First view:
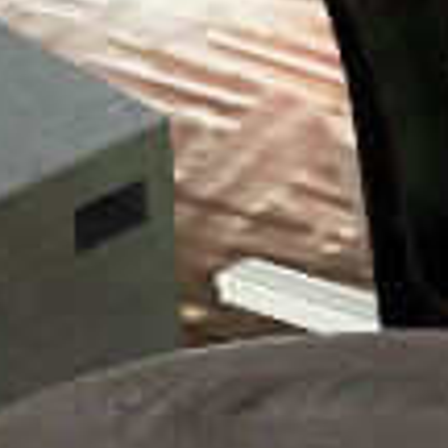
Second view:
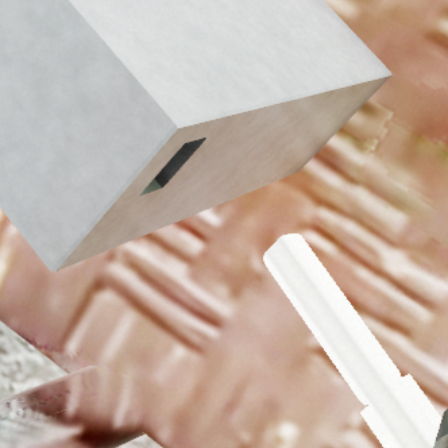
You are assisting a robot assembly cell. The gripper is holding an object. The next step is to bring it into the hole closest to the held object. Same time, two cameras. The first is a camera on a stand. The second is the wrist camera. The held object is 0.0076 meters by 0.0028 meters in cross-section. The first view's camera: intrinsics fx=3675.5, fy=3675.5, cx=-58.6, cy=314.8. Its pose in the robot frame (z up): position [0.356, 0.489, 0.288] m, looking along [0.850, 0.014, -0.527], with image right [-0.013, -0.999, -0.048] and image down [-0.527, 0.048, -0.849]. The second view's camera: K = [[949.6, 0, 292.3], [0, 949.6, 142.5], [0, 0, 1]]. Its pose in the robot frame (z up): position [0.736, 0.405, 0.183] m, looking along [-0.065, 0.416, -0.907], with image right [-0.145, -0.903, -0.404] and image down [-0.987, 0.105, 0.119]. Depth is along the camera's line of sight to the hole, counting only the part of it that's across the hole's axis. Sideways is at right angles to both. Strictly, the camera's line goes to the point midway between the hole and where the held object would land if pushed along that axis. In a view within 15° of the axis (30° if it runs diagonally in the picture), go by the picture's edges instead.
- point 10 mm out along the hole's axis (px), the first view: (166, 248)
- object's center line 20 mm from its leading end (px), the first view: (350, 315)
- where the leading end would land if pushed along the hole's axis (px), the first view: (134, 219)
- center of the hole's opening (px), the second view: (173, 166)
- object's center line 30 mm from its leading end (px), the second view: (413, 434)
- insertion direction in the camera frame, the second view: [-0.65, -0.73, 0.19]
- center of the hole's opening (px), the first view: (111, 215)
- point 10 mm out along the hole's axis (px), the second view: (219, 220)
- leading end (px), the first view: (233, 278)

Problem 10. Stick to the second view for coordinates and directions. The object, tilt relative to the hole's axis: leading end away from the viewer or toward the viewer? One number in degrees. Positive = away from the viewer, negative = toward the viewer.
10

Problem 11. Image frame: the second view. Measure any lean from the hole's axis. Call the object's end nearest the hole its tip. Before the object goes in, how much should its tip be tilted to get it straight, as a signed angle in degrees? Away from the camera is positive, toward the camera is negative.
-10°
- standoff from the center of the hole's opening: 0.018 m
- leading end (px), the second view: (278, 243)

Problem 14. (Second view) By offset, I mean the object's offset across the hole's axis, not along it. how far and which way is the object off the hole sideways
4 mm right

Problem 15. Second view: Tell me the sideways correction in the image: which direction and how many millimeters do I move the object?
Left, 4 mm
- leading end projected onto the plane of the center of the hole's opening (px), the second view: (195, 147)
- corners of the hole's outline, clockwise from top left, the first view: (73, 210), (145, 175), (148, 220), (76, 255)

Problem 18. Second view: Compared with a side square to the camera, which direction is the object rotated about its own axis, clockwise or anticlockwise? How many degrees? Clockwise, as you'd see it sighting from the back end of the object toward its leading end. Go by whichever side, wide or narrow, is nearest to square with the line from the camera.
anticlockwise, 31°
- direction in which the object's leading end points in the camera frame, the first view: [-0.58, -0.22, 0.78]
